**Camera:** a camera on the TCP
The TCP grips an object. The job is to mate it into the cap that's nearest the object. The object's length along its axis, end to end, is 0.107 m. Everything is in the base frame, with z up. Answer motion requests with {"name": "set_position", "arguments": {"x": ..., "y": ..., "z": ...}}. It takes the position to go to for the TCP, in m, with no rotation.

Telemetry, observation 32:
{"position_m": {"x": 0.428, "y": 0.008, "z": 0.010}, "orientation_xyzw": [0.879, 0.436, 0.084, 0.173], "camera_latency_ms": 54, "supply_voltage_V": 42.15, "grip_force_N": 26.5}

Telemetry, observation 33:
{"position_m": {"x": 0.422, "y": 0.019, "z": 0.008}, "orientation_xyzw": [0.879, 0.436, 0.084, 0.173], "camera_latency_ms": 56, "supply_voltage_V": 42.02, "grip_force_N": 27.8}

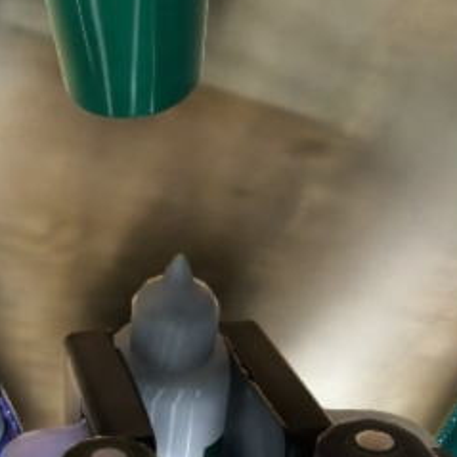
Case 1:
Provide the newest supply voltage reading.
42.02 V
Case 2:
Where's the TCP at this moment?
{"x": 0.422, "y": 0.019, "z": 0.008}
